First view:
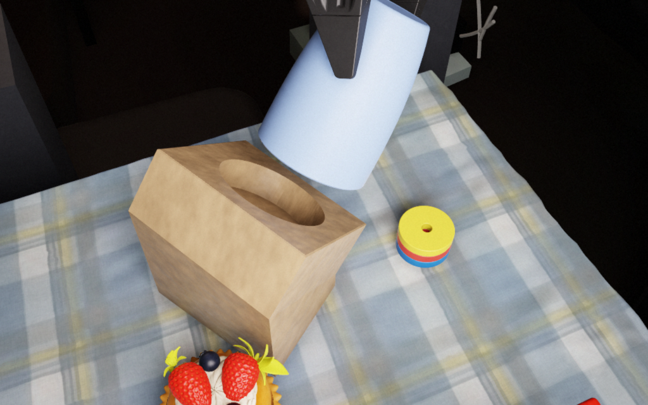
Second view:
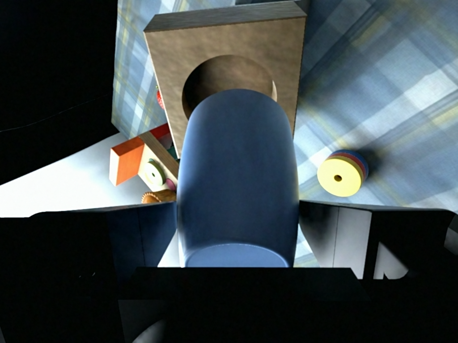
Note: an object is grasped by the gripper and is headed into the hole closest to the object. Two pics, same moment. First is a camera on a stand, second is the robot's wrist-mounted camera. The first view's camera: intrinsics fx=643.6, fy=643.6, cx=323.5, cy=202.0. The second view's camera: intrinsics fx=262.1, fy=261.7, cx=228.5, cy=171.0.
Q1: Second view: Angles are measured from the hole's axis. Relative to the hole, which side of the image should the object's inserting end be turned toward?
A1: Left
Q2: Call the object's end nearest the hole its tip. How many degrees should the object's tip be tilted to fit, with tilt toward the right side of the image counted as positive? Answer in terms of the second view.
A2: -3°
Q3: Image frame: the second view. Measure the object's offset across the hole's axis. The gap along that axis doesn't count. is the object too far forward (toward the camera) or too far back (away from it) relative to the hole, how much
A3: too far back, 9.8 mm
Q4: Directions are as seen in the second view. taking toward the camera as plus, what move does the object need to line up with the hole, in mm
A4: +9.8 mm
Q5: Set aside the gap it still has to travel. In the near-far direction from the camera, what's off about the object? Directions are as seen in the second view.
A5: It's too far from the camera.
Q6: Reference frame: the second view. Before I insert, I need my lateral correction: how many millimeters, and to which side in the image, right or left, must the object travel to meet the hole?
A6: 5.3 mm, left
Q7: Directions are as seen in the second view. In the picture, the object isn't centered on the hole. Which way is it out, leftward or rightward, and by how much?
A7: Rightward, 5.3 mm
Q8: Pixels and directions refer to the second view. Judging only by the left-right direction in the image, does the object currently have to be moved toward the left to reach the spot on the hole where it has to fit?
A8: Yes
